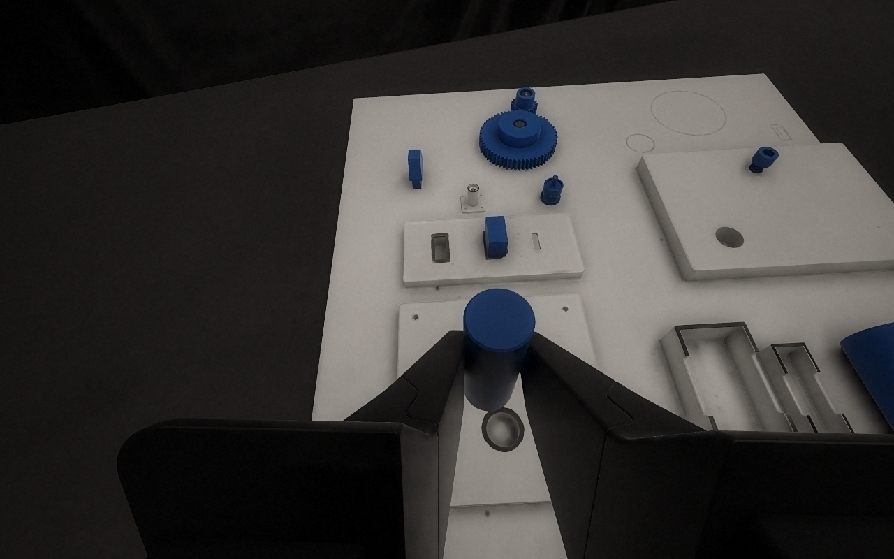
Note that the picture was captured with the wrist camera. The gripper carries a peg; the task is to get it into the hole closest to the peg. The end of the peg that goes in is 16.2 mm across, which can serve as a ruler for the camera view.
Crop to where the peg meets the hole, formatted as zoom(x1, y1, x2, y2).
zoom(370, 280, 590, 500)
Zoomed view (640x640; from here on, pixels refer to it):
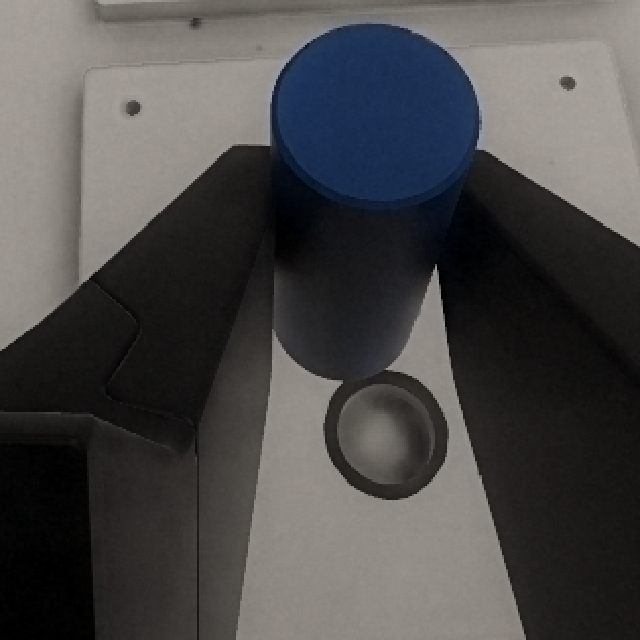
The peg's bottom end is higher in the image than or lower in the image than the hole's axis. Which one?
lower
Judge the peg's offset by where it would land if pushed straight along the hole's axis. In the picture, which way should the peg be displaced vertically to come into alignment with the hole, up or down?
Up
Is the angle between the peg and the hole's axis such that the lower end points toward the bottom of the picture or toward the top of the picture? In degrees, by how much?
down, 1.0 deg
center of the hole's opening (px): [386, 432]
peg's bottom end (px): [341, 309]
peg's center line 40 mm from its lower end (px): [365, 161]
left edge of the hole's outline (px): [337, 432]
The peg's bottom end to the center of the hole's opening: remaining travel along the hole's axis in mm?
Hard to tell from nearly end-on: about 80 to 103 mm. A side view would help.
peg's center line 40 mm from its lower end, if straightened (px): [364, 168]
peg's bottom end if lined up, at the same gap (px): [446, 280]
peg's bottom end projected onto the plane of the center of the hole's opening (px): [318, 451]
